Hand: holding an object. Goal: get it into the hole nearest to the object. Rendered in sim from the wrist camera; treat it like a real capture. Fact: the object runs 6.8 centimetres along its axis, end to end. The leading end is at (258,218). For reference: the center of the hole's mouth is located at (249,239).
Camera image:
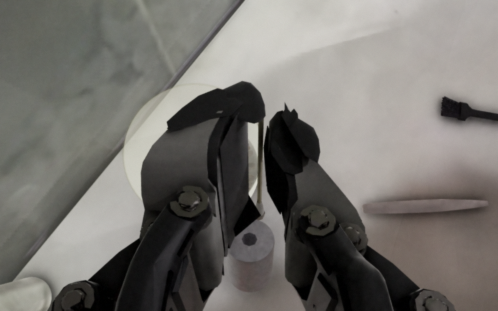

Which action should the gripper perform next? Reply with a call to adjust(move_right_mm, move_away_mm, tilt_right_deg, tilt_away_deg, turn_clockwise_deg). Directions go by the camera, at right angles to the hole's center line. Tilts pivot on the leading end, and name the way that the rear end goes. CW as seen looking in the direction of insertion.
adjust(-5.0, 4.9, 0, -1, 0)
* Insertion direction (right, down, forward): [0.01, 0.71, 0.71]
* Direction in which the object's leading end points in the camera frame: [0.01, 0.72, 0.70]
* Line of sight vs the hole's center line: 31.4 degrees
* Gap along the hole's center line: 27 mm
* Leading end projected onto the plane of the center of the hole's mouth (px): (258,247)
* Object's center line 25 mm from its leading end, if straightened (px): (259,185)
